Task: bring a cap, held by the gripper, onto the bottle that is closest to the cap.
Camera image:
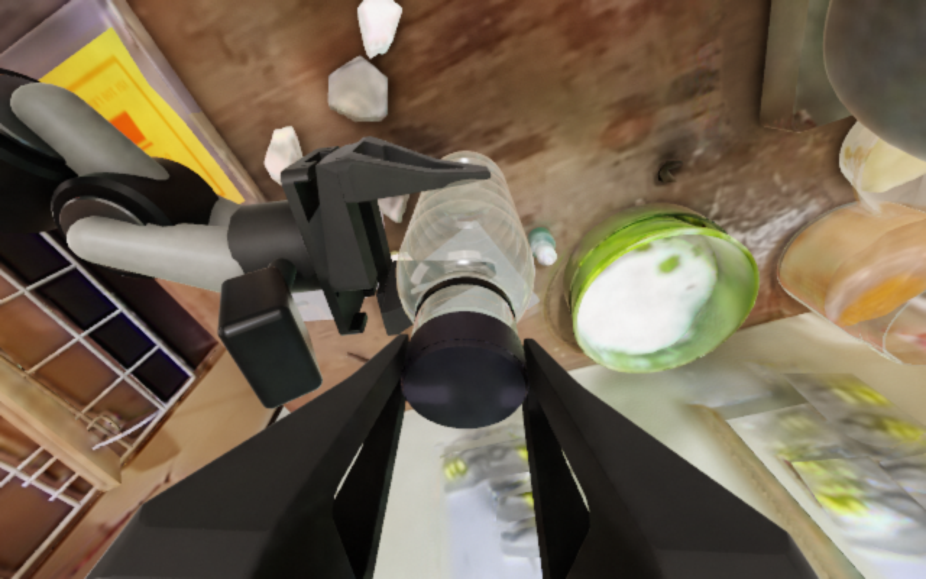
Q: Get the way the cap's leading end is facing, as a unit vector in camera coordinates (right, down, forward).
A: [0.02, -0.54, 0.84]

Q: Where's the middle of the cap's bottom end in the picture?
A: (465, 357)

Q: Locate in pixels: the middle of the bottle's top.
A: (464, 349)

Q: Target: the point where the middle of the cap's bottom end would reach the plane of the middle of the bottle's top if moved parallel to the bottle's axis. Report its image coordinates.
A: (465, 345)

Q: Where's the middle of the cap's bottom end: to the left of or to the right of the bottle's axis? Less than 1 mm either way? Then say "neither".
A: neither

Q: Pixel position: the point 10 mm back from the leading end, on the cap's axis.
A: (464, 381)

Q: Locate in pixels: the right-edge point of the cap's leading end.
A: (523, 359)

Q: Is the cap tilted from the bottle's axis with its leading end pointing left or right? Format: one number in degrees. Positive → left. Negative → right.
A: -1
